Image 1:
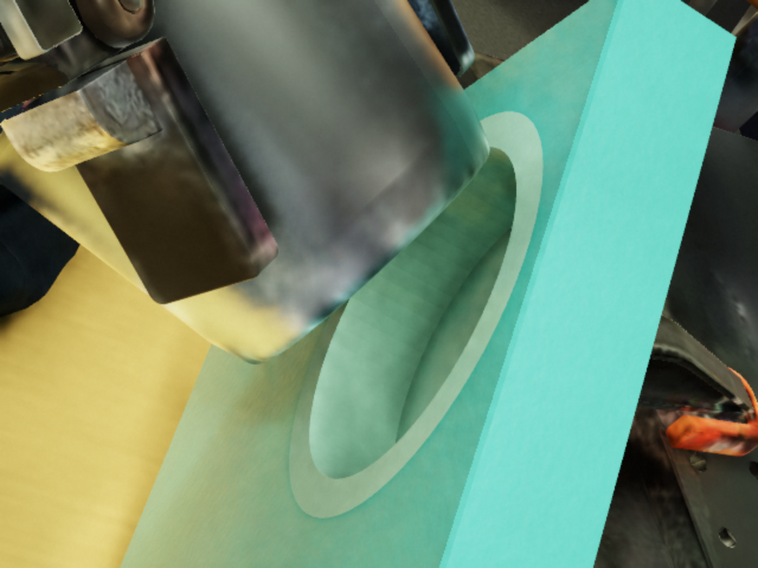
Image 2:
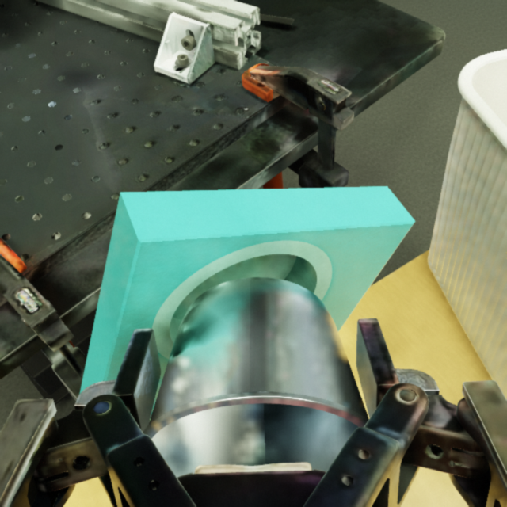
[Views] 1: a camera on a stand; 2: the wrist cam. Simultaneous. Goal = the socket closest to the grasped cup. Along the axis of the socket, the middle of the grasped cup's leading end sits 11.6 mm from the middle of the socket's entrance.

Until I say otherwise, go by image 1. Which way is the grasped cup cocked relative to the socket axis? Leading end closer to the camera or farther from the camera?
Closer
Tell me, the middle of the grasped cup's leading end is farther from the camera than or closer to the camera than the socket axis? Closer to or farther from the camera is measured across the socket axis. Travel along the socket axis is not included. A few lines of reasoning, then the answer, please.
Image 1: leading end at [374, 259], socket at [406, 309]
Image 2: leading end at [256, 321], socket at [245, 308]
Let g be the gap along the axis, d the offset away from image 1's camera, and s the offset downward in image 1
s ≈ -5.1 mm
In image 1 it looks 9.1 mm out along the axis: 0.94 g + 0.33 d = 9.1
In image 2 it looks 1.8 mm across the axis (right is positive): -0.85 d + 0.52 s = 1.8
Solving: g = 11.5 mm, d = -5.2 mm
So: Closer
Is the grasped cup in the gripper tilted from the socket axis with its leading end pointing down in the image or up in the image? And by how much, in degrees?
Down, 19°
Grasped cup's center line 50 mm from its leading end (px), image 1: [179, 47]
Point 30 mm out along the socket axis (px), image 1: [264, 233]
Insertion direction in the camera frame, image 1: [0.84, 0.45, 0.31]
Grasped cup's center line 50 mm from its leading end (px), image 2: [259, 440]
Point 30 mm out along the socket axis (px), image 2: [274, 368]
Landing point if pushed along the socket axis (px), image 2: [245, 298]
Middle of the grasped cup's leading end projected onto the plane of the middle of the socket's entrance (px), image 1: [428, 289]
